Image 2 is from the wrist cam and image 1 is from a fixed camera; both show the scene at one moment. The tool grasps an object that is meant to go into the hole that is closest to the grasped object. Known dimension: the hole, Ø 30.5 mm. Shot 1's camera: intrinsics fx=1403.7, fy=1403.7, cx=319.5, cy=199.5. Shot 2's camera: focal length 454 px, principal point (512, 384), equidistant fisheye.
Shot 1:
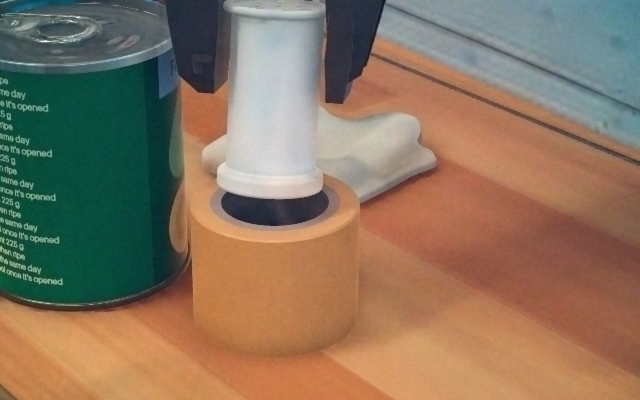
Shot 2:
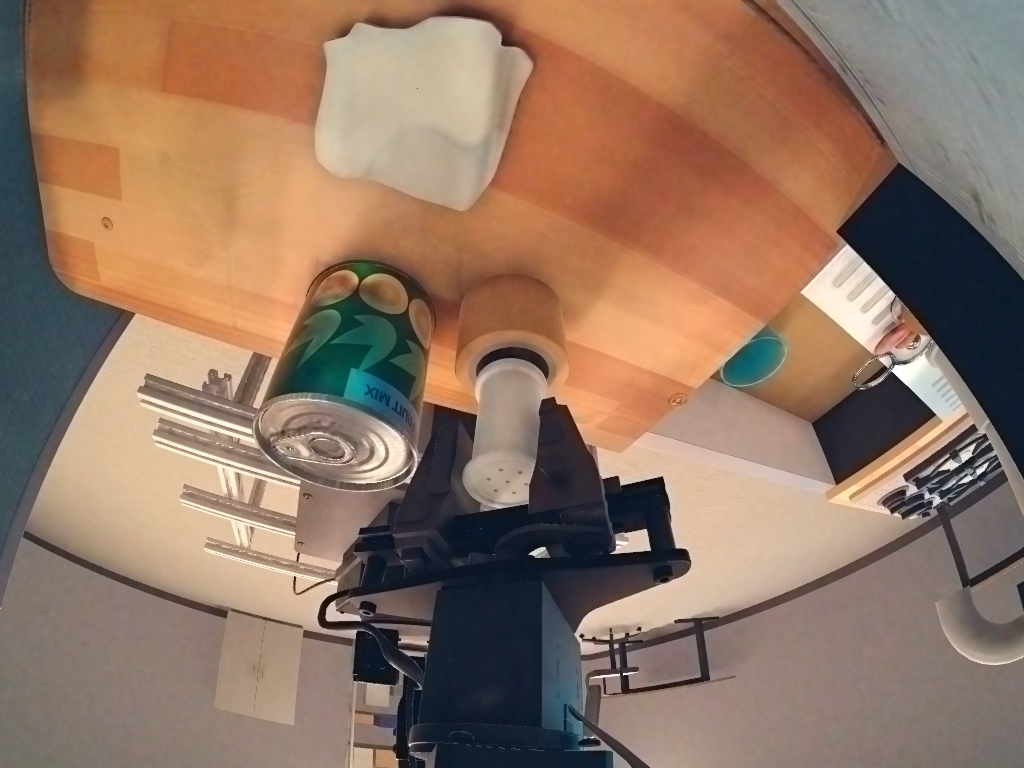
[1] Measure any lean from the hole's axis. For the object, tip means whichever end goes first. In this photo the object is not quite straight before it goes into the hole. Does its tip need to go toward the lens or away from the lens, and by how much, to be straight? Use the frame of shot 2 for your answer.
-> Toward the lens, 11.7°
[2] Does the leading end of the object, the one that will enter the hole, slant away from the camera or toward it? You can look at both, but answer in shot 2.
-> away
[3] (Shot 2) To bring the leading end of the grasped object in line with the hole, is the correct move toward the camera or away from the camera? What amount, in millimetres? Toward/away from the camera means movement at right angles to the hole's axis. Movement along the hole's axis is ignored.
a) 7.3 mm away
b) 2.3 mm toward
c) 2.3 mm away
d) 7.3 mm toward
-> b
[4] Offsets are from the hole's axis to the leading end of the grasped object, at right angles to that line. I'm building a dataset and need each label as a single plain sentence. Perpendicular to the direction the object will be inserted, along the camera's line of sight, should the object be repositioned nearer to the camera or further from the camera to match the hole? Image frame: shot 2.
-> It should be repositioned nearer to the camera.
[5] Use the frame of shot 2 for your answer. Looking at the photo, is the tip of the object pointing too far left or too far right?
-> It's pointing too far right.
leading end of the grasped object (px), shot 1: (269, 186)
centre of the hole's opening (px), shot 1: (275, 201)
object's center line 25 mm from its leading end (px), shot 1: (273, 98)
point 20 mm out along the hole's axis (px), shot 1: (274, 136)
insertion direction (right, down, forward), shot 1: [-0.01, 0.90, 0.44]
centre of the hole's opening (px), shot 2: (512, 372)
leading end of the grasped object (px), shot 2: (511, 386)
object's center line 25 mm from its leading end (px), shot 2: (509, 428)
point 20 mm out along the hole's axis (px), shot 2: (513, 411)
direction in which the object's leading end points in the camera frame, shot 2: [0.02, -0.62, 0.79]
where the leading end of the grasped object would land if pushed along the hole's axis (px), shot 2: (511, 376)
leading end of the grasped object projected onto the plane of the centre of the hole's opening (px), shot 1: (269, 204)
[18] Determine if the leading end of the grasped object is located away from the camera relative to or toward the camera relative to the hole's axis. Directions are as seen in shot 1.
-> toward
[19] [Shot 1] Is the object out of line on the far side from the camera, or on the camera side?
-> On the camera side, 1.8 mm.
